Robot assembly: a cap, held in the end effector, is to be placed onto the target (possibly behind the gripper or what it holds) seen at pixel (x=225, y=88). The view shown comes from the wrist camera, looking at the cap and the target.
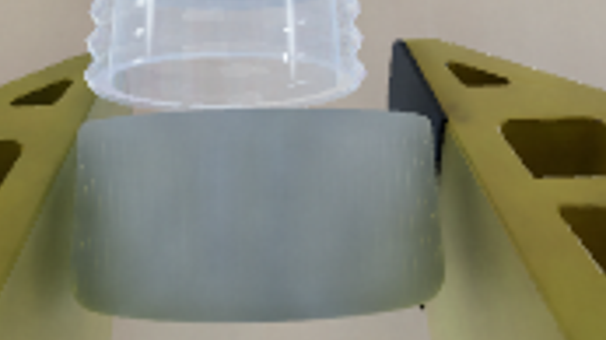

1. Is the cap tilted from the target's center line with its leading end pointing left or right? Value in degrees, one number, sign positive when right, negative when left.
0
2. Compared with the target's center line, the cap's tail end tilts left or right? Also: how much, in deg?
0°
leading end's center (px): x=255, y=125
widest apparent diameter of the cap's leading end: 350 px
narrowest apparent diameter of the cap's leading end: 29 px
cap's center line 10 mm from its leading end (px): x=257, y=238
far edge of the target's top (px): x=227, y=113
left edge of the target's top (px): x=84, y=90
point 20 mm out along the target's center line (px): x=224, y=322
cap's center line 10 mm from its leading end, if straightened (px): x=256, y=238
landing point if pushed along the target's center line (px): x=254, y=89
